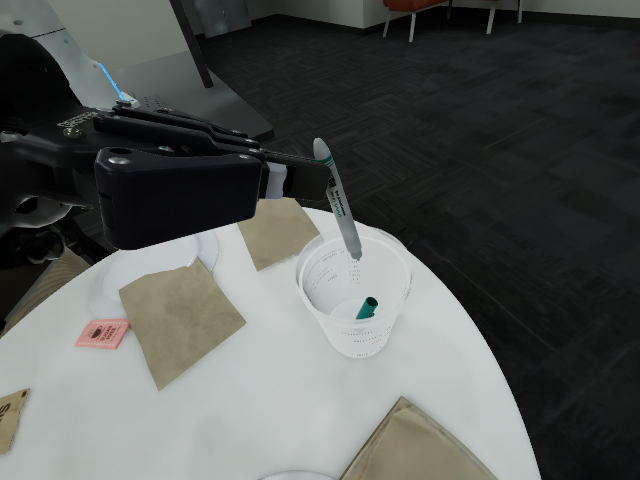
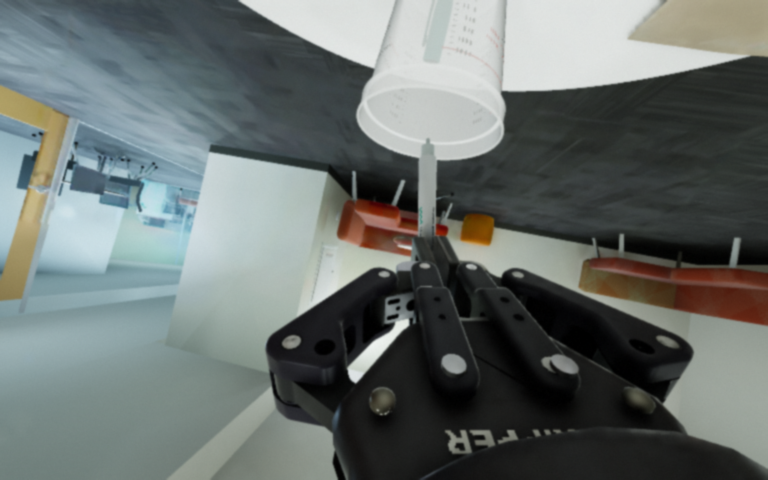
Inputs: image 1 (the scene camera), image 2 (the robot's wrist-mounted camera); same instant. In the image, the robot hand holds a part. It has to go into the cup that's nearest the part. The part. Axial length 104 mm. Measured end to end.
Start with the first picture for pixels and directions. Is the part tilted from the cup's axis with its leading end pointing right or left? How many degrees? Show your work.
Leading end at (358, 260)
50 mm back along its center line: (342, 212)
If it were straight, that would be at (356, 214)
The difference has a component of 13.6 px left
At about 1.48 px/mm, that's 13.6 / 1.48 = 9.2 mm
Its rear end leans asin(9.2 / 50) = 11° that way, so its leading end points right
So: 11° right
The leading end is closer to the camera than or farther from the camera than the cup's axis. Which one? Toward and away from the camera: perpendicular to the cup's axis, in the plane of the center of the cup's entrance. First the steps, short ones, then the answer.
The first picture: leading end at (358, 260), cup at (351, 266)
The second picture: leading end at (427, 138), cup at (426, 132)
Let g be the gap along the axis, d the offset away from the first picture's camera, and s the offset to the right in the first picture
s ≈ 5.6 mm
In the first picture it looks 4.0 mm out along the axis: 0.61 g + 0.79 d - 0.02 s = 4.0
In the second picture it looks 3.6 mm out along the axis: 0.9 g + 0.21 d + 0.38 s = 3.6
Solving: g = 0.5 mm, d = 4.8 mm
So: Farther
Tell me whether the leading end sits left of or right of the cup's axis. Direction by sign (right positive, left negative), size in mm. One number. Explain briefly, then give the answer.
Leading end at (358, 260), cup at (351, 266)
Gap along the axis ≈ 0.5 mm
Pushed straight in, it lands at (358, 260)
Its miss has a component of 7.1 px right
Scale that way ≈ 1.25 px/mm
Offset = 7.1 / 1.25 = 5.7 mm
So: 5.7
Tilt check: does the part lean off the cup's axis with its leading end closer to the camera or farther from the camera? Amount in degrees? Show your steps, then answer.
If it were straight, the part would be seen about 38° from end-on
It's seen about 43° from end-on
Its rear end leans 43 - 38 = 5° farther from the camera, so its leading end points closer to the camera
So: 5° closer
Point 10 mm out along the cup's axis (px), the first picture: (351, 258)
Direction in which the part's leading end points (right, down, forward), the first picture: [0.32, 0.70, 0.64]
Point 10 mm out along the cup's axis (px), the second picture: (424, 146)
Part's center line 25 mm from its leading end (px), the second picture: (427, 172)
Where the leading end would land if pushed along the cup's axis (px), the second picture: (428, 137)
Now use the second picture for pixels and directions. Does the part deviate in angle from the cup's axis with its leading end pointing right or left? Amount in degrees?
9° left
